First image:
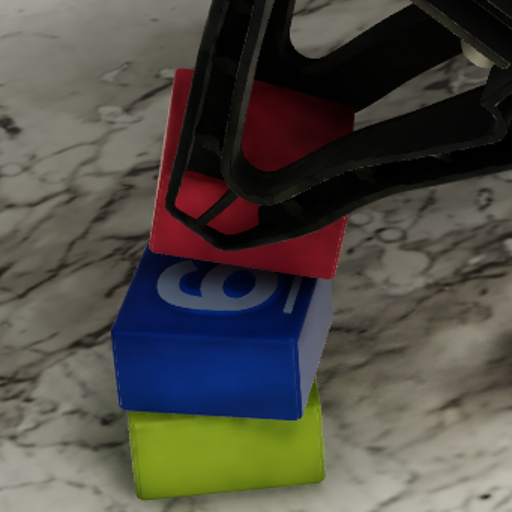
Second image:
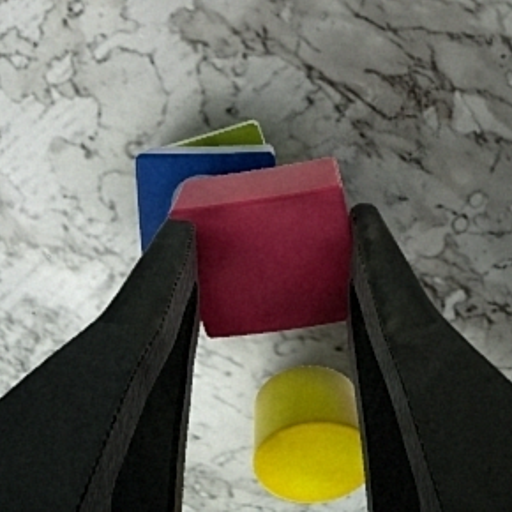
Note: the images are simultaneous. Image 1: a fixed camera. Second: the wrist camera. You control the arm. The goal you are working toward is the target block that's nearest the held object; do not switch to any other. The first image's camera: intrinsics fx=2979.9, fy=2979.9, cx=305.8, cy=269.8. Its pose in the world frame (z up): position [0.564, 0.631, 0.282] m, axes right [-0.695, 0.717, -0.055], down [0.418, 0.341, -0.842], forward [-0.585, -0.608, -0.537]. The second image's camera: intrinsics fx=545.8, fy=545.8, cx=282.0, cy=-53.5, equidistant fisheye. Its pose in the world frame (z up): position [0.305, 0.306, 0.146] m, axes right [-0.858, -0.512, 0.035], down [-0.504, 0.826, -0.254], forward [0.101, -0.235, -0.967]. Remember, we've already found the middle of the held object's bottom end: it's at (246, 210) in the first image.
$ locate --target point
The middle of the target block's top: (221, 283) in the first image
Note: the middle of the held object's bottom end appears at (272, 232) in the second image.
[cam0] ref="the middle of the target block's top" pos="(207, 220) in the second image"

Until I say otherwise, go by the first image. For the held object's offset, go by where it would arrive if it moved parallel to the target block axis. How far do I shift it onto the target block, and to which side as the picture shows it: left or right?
4.9 mm to the left

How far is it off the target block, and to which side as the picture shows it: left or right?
4.9 mm to the right

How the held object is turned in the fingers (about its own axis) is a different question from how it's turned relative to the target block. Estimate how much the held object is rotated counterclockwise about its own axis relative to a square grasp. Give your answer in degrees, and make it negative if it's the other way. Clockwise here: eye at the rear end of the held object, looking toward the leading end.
10

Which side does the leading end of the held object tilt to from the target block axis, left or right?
Left

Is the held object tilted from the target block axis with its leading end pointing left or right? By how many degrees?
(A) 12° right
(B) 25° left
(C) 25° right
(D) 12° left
D

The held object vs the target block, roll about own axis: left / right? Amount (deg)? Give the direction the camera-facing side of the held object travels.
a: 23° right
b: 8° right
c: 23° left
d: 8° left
b

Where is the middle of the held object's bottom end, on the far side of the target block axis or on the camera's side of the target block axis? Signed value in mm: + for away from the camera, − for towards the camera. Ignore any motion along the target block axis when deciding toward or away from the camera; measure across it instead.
12.7

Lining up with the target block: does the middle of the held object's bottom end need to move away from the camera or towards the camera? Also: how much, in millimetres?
Towards, 12.7 mm

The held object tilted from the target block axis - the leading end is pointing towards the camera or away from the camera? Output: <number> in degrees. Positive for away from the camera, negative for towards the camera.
6

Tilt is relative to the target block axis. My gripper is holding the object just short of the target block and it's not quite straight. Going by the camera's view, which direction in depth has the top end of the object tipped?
Toward the camera

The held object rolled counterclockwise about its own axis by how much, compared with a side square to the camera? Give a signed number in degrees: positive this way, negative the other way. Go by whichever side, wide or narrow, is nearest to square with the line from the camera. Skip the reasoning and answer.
3
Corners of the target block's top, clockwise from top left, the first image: (150, 227), (330, 236), (296, 341), (107, 331)
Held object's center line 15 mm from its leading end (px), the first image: (261, 135)
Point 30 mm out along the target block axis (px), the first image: (207, 116)
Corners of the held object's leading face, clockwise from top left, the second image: (182, 179), (335, 154), (357, 276), (216, 297)
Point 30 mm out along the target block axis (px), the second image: (188, 264)
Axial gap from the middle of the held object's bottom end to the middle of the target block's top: 5.1 mm
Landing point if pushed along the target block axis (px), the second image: (272, 226)
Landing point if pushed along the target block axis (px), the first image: (248, 238)

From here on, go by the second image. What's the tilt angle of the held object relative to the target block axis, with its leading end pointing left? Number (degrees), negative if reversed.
-2
